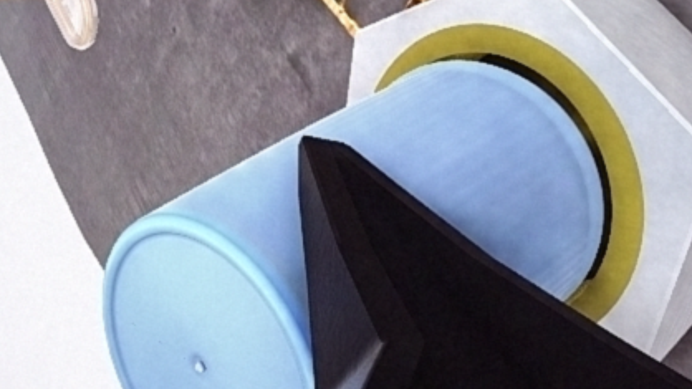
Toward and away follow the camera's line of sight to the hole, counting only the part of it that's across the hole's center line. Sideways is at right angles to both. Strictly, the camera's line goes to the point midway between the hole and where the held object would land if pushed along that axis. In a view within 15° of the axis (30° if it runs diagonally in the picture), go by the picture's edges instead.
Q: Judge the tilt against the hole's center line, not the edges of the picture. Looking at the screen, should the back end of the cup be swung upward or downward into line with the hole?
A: upward

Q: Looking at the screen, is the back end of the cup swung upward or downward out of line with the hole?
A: downward

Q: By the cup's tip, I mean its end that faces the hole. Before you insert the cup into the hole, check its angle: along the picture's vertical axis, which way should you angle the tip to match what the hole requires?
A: Down

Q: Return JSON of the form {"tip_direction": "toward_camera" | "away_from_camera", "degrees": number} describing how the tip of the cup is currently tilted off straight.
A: {"tip_direction": "away_from_camera", "degrees": 8.6}

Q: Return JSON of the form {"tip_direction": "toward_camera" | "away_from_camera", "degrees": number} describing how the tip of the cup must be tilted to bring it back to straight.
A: {"tip_direction": "toward_camera", "degrees": 8.6}

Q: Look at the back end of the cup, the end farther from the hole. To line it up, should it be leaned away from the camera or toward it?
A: Away
